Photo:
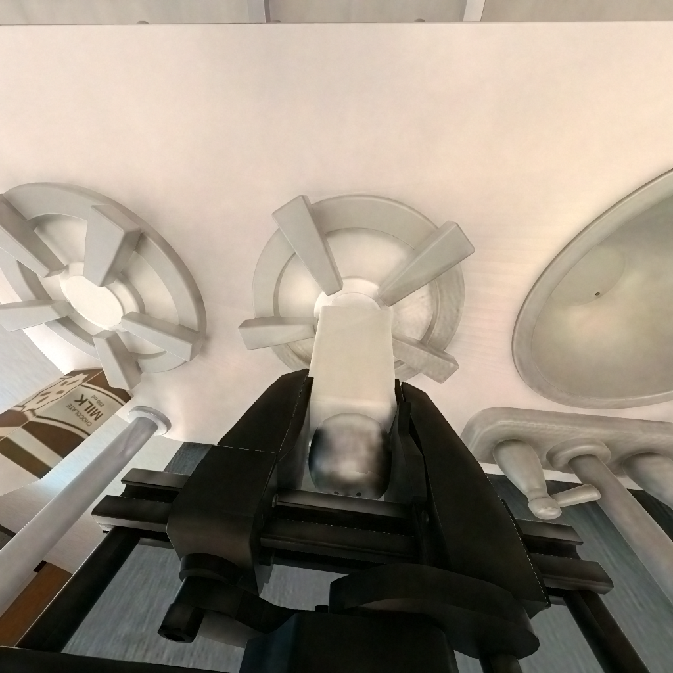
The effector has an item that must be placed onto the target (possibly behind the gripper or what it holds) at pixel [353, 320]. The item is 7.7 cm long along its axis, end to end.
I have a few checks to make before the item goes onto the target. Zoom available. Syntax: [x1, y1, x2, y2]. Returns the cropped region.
[170, 220, 520, 570]
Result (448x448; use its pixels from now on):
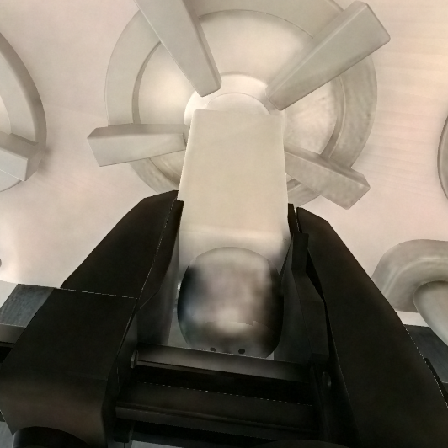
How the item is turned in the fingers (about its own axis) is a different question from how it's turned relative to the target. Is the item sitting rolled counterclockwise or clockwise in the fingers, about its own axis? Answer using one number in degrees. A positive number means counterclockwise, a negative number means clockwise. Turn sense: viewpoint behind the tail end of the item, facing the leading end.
1
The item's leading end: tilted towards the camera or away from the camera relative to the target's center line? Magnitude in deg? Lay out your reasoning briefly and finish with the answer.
Leading end at [233, 147]
50 mm back along its center line: [227, 248]
If it were straight, that would be at [227, 241]
The difference has a component of 7.6 px away from the camera
At about 2.39 px/mm, that's 7.6 / 2.39 = 3.2 mm
Its tail end leans asin(3.2 / 50) = 4° that way, so its leading end points towards the camera
=> 4 degrees towards
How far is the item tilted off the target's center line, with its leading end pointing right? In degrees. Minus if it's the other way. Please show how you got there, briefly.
Leading end at [233, 147]
50 mm back along its center line: [227, 248]
If it were straight, that would be at [227, 241]
The difference has a component of 0.8 px right
At about 3.55 px/mm, that's 0.8 / 3.55 = 0.2 mm
Its tail end leans asin(0.2 / 50) = 0° that way
=> 0
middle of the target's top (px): [234, 129]
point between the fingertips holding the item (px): [228, 230]
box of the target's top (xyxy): [197, 93, 272, 160]
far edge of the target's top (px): [232, 160]
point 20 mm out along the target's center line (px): [233, 151]
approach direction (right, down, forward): [0.09, -0.53, 0.85]
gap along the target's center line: 18.2 mm
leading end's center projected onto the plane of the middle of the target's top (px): [234, 128]
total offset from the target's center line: 0.6 mm
